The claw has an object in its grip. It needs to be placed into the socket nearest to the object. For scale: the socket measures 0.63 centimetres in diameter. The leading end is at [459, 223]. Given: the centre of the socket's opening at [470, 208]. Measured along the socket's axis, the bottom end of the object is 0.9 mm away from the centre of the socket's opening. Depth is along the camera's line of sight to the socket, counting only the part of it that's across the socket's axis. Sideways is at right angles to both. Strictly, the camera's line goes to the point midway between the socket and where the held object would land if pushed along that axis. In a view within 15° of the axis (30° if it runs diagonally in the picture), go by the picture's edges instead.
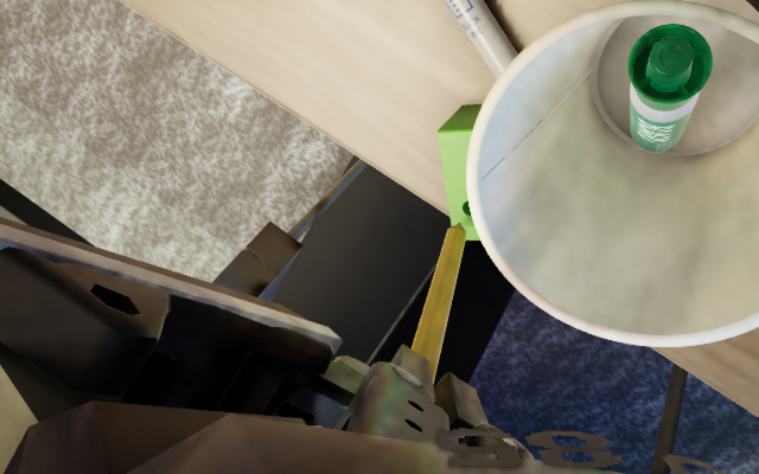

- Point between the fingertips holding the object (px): [410, 403]
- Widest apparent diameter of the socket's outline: 17 px
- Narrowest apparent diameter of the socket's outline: 15 px
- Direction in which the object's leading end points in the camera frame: [0.16, -0.29, 0.94]
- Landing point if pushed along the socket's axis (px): [460, 222]

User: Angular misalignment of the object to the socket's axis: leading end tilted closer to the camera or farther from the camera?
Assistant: Farther

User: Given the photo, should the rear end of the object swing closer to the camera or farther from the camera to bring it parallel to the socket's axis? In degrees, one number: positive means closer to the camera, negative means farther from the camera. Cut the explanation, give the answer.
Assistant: -16

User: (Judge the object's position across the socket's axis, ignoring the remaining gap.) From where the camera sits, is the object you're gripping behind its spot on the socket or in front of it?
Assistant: Behind

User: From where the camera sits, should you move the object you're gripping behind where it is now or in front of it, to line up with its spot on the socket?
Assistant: In front
